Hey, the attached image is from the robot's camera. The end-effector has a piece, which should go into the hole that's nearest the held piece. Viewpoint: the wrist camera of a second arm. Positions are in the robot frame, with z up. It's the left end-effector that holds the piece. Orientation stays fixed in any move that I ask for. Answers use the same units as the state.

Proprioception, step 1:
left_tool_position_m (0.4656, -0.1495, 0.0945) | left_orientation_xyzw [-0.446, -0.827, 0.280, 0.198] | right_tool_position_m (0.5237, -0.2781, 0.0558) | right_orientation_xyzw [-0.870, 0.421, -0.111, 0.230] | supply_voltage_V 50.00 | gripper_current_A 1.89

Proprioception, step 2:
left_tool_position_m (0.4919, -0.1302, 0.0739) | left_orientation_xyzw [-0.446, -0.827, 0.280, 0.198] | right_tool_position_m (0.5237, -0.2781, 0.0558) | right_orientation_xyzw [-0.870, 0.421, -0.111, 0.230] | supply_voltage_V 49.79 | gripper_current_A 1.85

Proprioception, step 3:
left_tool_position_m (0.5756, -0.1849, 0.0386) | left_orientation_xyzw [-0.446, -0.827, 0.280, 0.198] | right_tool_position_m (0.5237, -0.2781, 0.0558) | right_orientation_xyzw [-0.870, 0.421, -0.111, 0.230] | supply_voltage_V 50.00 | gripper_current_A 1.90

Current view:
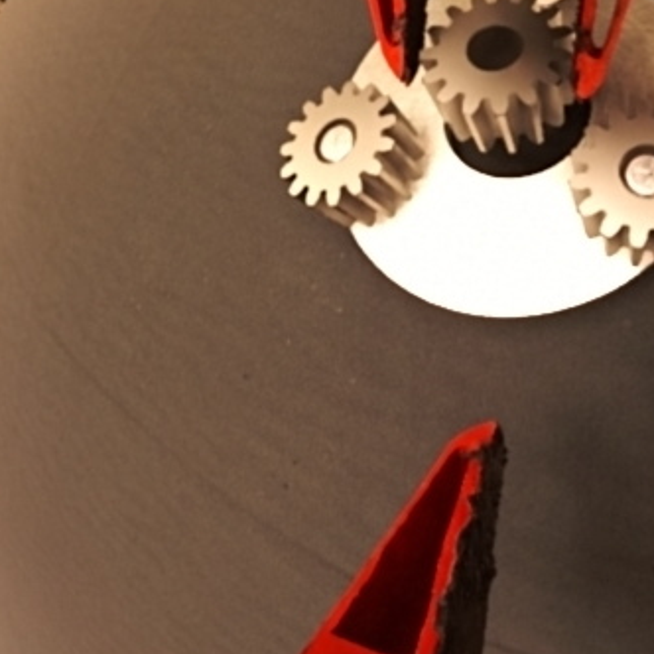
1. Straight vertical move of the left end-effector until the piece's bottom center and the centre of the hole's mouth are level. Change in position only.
(0.0000, 0.0000, -0.0142)
